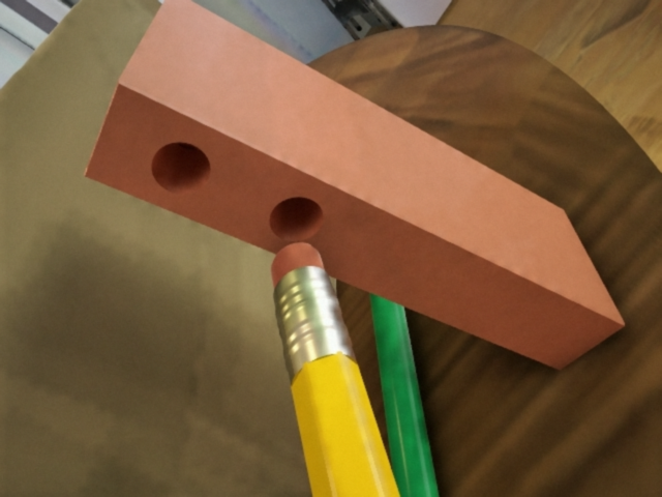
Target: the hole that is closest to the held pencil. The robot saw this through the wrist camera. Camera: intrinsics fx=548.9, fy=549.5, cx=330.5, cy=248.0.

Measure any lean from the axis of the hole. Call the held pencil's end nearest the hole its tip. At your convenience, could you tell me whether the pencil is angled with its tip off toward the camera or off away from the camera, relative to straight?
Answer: Away
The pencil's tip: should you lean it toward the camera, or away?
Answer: toward
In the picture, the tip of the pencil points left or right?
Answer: left
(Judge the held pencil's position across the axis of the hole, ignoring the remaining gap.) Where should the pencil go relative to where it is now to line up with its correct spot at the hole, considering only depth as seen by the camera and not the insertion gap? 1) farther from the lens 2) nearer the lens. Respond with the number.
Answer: 1
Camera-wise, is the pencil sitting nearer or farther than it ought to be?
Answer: nearer
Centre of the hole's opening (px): (296, 219)
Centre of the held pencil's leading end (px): (294, 259)
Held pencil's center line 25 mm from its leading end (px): (340, 434)
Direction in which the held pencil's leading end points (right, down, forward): [-0.22, -0.63, 0.74]
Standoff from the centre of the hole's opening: 1.11 cm
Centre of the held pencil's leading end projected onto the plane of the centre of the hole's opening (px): (296, 205)
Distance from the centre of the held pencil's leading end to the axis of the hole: 0.26 cm
